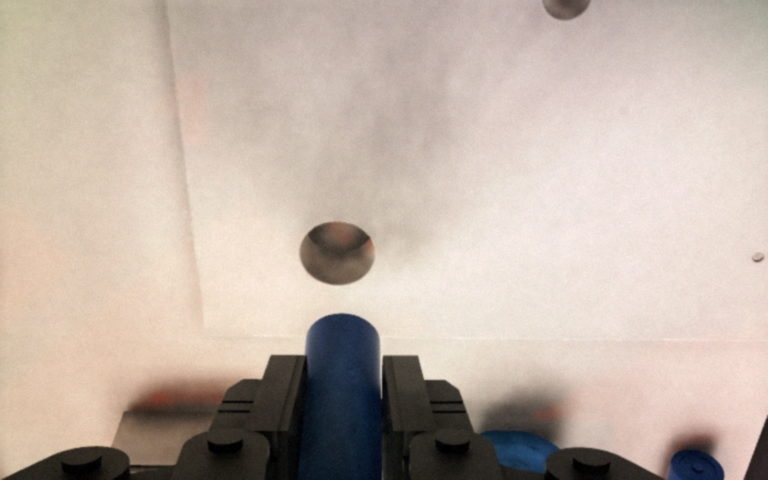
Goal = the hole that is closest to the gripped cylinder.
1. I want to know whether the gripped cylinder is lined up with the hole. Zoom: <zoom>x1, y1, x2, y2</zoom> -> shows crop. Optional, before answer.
<zoom>130, 30, 580, 480</zoom>
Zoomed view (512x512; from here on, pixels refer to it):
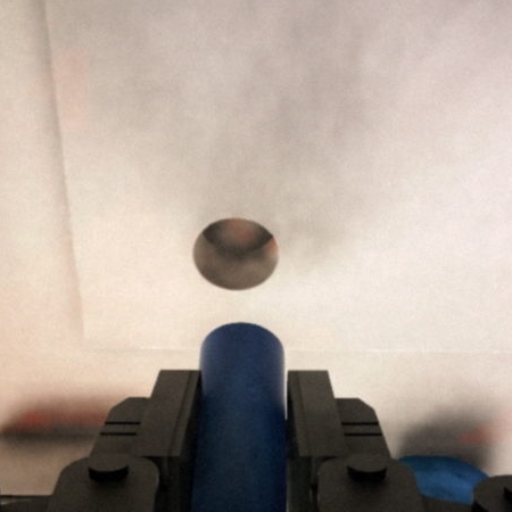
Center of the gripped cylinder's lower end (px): [242, 353]
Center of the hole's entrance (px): [236, 254]
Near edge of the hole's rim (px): [237, 218]
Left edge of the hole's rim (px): [193, 252]
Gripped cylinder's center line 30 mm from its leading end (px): [237, 479]
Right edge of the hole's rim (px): [278, 257]
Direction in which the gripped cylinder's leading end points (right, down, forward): [-0.01, -0.58, 0.82]
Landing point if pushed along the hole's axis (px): [245, 299]

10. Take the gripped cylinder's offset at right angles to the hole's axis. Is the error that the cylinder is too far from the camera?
Yes

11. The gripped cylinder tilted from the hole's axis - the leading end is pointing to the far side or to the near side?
Near side

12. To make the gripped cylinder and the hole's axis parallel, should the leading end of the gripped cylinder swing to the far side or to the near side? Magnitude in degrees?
Far side, 3°
